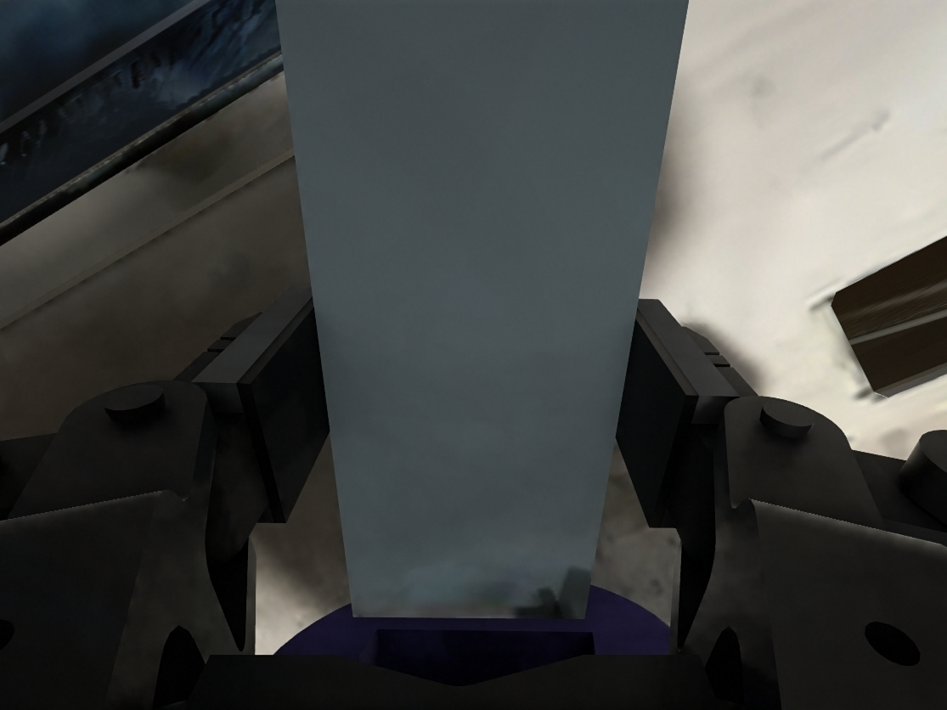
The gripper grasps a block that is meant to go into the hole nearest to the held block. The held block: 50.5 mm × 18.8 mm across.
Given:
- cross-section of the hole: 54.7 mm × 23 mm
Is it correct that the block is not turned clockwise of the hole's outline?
Yes
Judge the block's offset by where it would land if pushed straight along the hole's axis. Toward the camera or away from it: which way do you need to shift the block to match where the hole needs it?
Toward
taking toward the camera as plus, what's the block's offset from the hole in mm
-4.4 mm
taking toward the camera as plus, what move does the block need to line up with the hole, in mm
+4.4 mm
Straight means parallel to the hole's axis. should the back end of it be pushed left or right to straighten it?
left
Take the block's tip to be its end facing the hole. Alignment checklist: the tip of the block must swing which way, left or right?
right
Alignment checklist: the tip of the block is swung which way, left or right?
left
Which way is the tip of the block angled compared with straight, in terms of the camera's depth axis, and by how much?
Away from the camera, 23°
